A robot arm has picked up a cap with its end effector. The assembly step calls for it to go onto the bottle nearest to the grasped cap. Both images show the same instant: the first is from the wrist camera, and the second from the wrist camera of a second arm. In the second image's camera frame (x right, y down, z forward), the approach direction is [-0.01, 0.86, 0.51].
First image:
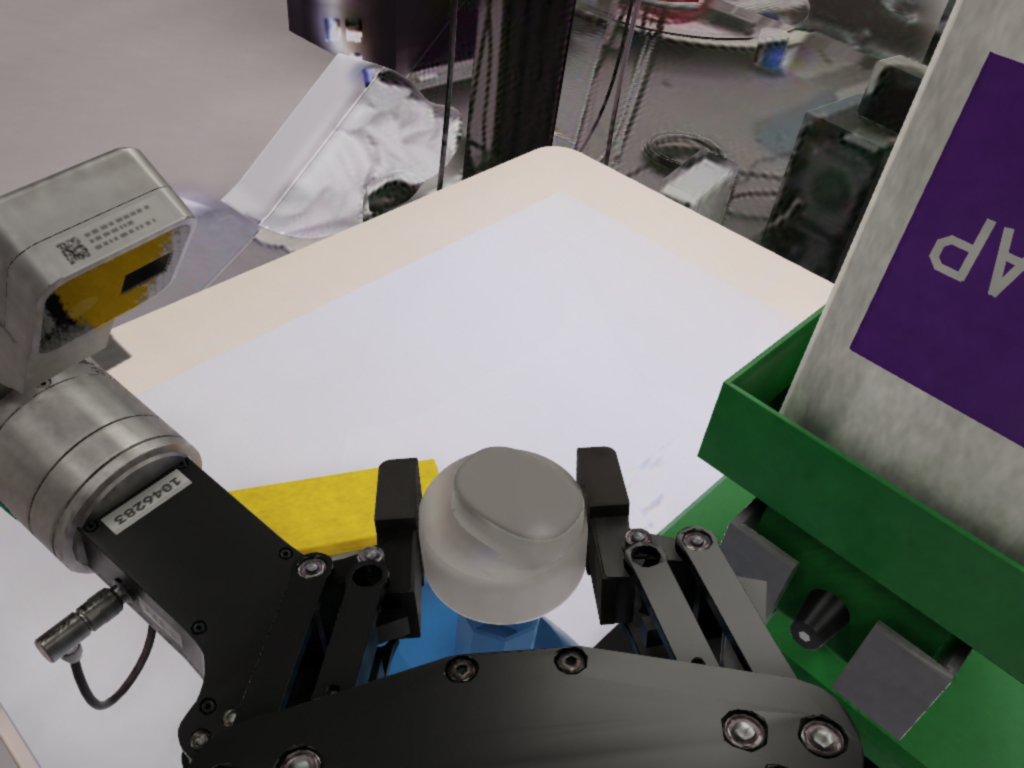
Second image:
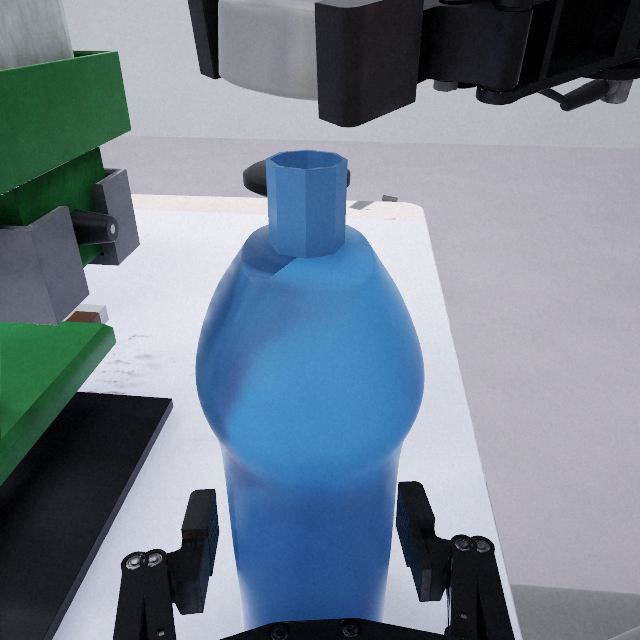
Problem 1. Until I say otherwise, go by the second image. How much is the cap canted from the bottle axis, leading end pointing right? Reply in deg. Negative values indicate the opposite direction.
-5

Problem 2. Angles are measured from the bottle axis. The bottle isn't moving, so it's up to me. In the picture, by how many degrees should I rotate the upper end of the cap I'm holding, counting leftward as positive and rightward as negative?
5°

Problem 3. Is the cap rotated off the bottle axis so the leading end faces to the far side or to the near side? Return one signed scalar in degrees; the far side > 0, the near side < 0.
4

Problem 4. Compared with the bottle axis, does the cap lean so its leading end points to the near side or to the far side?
Far side

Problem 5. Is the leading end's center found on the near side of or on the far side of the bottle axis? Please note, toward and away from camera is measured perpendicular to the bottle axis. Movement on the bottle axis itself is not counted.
Near side

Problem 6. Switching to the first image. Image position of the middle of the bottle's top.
(501, 603)

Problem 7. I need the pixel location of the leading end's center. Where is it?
(504, 552)

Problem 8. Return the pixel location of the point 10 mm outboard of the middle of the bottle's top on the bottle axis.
(505, 576)

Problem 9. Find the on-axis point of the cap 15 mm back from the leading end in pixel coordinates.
(502, 507)

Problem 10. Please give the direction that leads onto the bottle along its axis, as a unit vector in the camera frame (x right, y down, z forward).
[-0.10, 0.74, 0.67]

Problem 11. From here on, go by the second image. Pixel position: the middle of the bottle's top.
(306, 159)

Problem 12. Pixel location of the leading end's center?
(301, 81)

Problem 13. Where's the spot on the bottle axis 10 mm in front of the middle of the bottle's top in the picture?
(306, 111)

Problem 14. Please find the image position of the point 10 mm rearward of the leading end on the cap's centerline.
(305, 26)

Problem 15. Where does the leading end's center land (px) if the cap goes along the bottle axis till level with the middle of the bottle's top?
(302, 161)

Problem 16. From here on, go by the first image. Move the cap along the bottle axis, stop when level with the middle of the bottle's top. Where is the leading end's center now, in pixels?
(497, 597)
